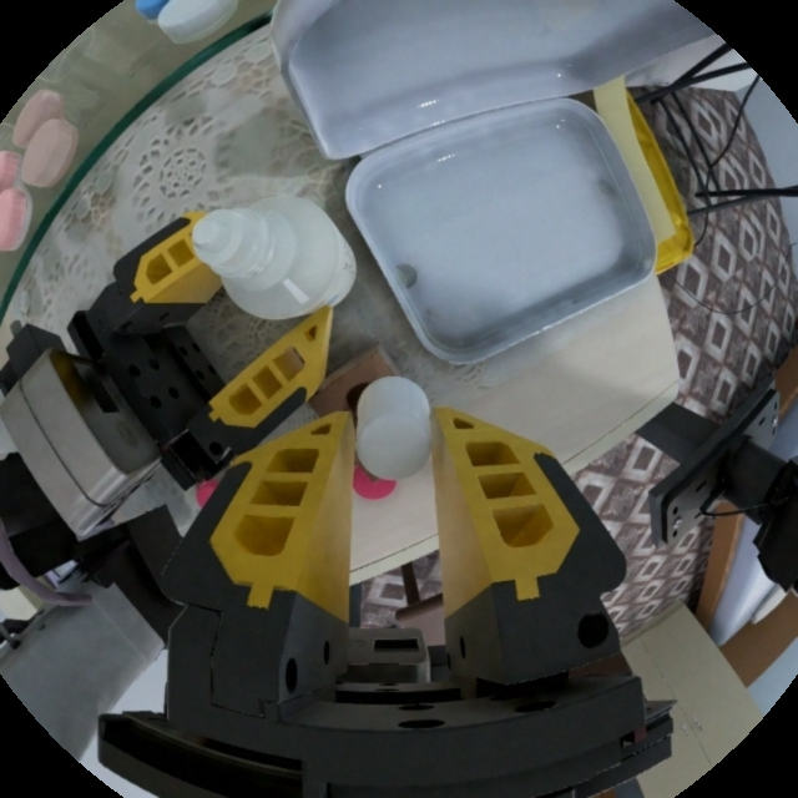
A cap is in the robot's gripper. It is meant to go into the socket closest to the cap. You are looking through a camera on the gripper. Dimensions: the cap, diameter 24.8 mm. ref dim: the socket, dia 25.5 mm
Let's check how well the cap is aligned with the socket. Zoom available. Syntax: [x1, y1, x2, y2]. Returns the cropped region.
[290, 260, 470, 440]
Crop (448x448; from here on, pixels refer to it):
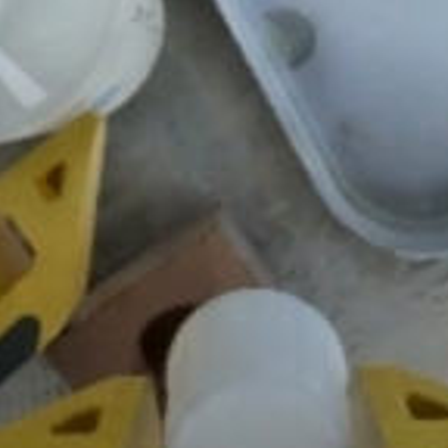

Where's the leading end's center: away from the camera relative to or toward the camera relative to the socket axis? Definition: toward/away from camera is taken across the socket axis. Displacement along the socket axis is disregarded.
Toward

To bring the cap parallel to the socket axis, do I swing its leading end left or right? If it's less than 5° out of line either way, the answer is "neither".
neither

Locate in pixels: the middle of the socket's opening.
(196, 368)

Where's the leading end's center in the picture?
(256, 375)

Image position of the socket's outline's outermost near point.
(198, 303)

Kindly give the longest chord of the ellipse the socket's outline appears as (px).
134 px

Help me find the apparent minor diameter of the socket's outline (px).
126 px

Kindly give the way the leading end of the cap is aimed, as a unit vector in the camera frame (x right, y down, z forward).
[-0.02, -0.29, 0.96]

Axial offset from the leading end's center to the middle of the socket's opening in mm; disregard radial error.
41.2 mm

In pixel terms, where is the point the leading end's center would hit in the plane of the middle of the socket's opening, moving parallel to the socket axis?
(250, 300)

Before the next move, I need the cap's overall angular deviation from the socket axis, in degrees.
2°
